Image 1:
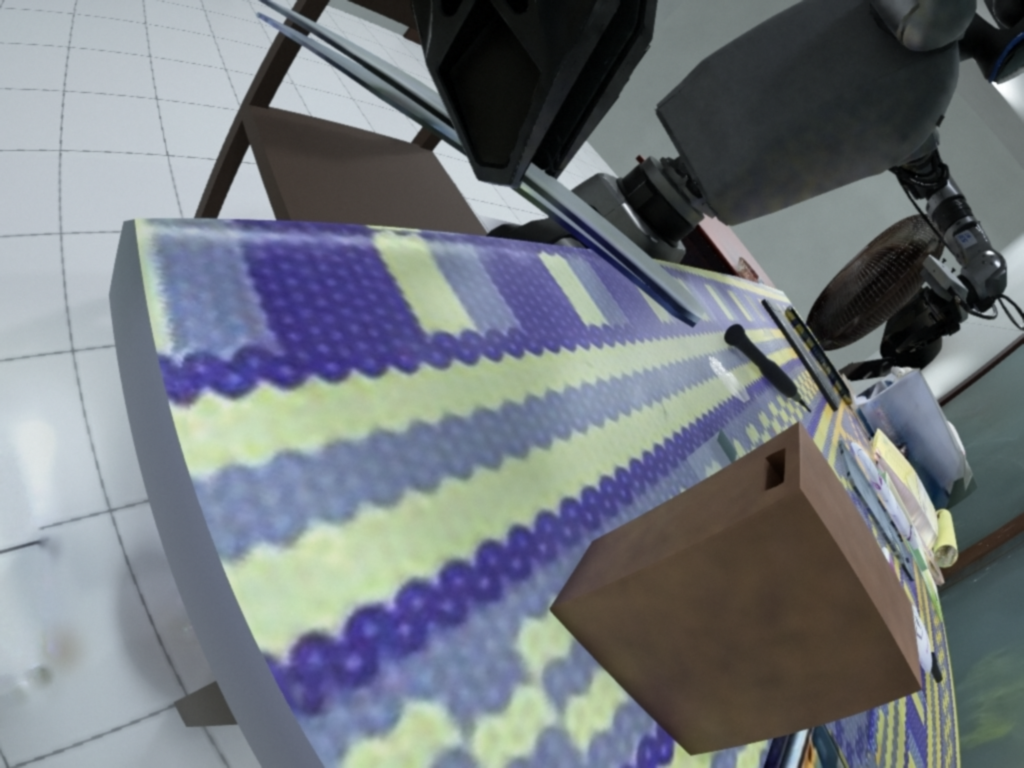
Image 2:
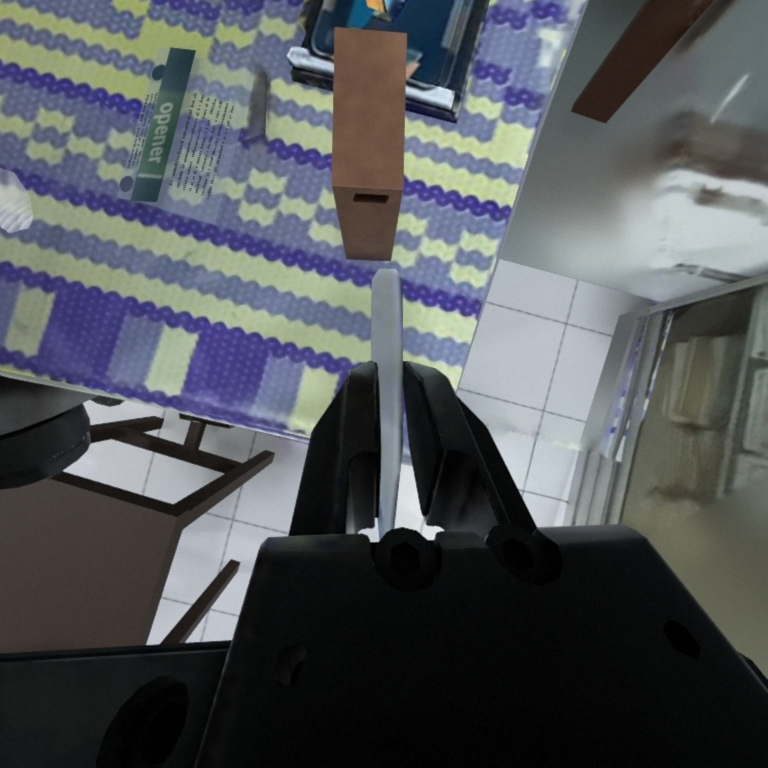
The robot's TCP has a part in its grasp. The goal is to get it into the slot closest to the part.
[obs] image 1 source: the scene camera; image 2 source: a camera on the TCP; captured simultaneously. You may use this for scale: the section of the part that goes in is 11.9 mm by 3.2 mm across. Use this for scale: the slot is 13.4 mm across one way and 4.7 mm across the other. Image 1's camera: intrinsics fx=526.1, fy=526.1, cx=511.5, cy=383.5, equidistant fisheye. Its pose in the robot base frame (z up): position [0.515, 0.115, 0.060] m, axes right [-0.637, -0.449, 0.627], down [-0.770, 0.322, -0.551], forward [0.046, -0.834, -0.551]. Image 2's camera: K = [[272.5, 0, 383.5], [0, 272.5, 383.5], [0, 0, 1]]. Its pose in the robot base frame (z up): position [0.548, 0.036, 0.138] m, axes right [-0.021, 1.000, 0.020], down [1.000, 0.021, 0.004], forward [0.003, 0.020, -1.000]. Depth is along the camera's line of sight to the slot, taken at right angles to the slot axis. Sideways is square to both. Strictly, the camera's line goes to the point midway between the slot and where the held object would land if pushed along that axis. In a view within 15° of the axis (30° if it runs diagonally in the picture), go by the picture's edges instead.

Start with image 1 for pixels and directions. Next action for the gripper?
Swing the part's rear end 9.4 degrees right, pivoting on its leading end. Roll it 2.1 degrees clockwise, as seen from its rear end. Move the part 5 mm left and 8 mm farther from the camera. Then guide it straight in.
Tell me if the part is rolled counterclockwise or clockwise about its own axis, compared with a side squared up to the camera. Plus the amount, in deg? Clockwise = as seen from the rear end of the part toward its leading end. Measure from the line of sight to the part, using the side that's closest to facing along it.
13.5 degrees clockwise
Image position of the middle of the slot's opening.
[773, 469]
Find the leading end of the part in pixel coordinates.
[699, 319]
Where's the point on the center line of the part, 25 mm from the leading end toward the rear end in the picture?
[572, 212]
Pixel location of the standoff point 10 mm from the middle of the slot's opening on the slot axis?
[741, 425]
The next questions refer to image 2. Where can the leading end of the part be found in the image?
[387, 269]
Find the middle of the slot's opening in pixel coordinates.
[370, 198]
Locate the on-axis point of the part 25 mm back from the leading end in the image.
[386, 341]
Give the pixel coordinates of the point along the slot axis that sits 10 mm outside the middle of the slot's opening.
[370, 225]
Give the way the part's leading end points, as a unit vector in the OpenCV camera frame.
[0.00, -0.99, -0.17]
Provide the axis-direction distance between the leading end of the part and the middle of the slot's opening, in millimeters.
29
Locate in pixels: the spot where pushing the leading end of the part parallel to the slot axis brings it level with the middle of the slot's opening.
[388, 186]
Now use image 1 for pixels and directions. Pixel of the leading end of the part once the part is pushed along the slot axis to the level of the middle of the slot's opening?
[808, 466]
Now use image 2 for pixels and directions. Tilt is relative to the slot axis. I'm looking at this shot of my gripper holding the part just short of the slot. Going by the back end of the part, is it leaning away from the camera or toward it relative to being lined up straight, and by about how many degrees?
Away from the camera, 9.5°
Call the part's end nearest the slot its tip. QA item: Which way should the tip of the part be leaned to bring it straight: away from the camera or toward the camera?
The tip should be leaned 9.5° away from the camera.
